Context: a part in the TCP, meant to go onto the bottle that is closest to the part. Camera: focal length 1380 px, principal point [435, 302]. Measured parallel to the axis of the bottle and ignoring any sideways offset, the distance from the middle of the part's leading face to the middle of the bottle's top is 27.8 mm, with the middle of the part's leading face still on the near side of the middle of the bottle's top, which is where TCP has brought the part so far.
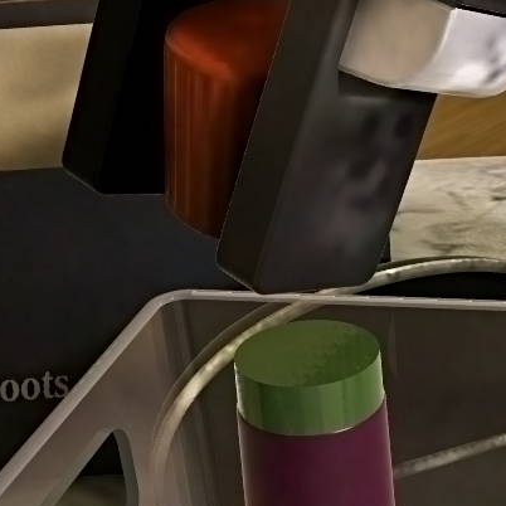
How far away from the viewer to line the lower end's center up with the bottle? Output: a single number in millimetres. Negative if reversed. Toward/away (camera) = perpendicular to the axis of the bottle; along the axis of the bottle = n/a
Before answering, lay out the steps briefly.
Lower end at [262, 195], bottle at [307, 351]
Gap along the axis ≈ 27.8 mm
Pushed straight on, it lands at [282, 392]
Its miss has a component of 38.1 px toward the viewer
Scale that way ≈ 3.38 px/mm
Offset = 38.1 / 3.38 = 11.3 mm
So: 11.3
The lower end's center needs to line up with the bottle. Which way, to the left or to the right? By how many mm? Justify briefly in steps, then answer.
Lower end at [262, 195], bottle at [307, 351]
Gap along the axis ≈ 27.8 mm
Pushed straight on, it lands at [282, 392]
Its miss has a component of 28.4 px to the left
Scale that way ≈ 7.35 px/mm
Offset = 28.4 / 7.35 = 3.9 mm
So: Right, 3.9 mm
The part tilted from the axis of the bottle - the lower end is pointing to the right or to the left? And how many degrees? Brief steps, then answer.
Lower end at [262, 195]
20 mm back along its center line: [266, 47]
If it were straight, that would be at [246, 37]
The difference has a component of 19.4 px to the right
At about 8.59 px/mm, that's 19.4 / 8.59 = 2.3 mm
Its top leans asin(2.3 / 20) = 7° that way, so its lower end points to the left
So: Left, 7 deg
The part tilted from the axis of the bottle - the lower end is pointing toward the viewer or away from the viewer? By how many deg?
Away, 10 deg
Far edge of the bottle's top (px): [303, 319]
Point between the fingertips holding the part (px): [213, 225]
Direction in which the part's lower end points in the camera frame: [-0.10, 0.82, 0.56]
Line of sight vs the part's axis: 59 deg
